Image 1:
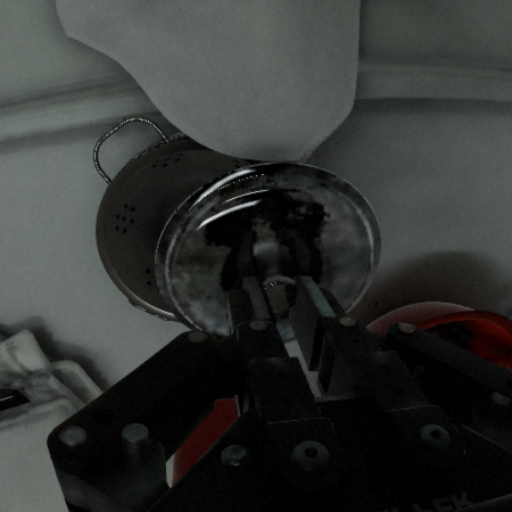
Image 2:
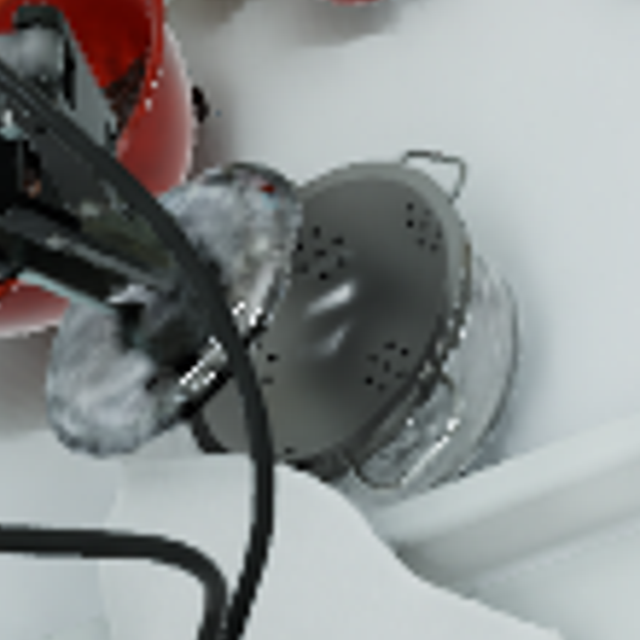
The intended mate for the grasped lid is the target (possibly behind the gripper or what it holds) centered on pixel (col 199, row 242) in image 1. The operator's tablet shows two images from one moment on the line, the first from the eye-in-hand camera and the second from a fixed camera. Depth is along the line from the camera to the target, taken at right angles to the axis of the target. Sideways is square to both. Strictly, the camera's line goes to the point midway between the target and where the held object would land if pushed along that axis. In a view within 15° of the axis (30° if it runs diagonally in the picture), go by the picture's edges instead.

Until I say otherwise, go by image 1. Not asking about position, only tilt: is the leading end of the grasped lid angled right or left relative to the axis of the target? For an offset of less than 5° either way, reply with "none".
none
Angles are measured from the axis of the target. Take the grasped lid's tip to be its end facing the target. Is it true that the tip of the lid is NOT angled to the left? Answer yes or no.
no
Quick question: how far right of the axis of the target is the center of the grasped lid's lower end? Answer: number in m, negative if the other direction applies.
0.0309
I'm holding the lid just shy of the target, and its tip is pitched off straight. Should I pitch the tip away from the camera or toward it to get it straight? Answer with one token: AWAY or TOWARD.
AWAY
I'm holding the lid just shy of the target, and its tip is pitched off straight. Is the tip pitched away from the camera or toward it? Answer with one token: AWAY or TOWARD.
TOWARD
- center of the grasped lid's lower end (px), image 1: (271, 268)
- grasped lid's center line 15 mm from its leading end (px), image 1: (277, 292)
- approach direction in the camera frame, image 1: [0.03, -0.45, 0.89]
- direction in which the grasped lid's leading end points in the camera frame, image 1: [-0.02, -0.54, 0.84]
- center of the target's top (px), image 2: (314, 314)
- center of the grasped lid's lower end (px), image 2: (169, 307)
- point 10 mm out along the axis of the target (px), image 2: (291, 297)
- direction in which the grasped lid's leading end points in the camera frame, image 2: [0.59, 0.54, 0.61]
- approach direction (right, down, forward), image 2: [0.56, 0.46, 0.69]
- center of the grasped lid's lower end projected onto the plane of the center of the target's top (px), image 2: (230, 349)
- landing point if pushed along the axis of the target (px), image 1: (264, 239)
